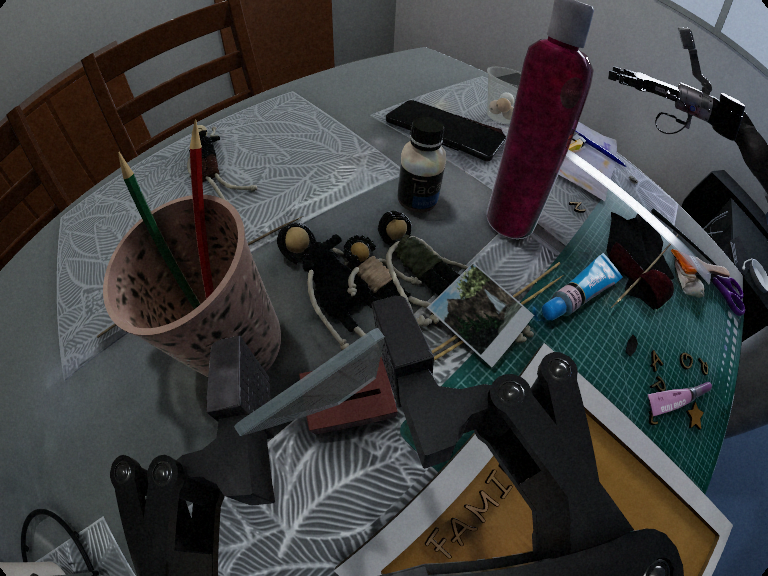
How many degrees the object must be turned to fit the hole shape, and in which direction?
23° clockwise
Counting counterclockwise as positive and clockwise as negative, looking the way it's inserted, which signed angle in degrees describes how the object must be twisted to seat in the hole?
-23°
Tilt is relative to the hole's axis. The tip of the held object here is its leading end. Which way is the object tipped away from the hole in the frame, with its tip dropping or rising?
rising
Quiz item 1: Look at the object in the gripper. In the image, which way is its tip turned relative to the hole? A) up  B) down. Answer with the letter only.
A
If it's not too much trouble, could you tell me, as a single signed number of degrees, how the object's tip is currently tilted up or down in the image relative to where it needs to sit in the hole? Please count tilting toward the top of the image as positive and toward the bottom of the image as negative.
+13°
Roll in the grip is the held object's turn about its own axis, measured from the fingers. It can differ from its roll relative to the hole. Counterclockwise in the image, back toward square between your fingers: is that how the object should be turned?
No
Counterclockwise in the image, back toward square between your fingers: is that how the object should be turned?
No
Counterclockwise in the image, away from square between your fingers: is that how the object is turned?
Yes
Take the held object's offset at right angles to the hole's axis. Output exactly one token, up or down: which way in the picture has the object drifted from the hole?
up
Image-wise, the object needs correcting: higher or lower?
Lower
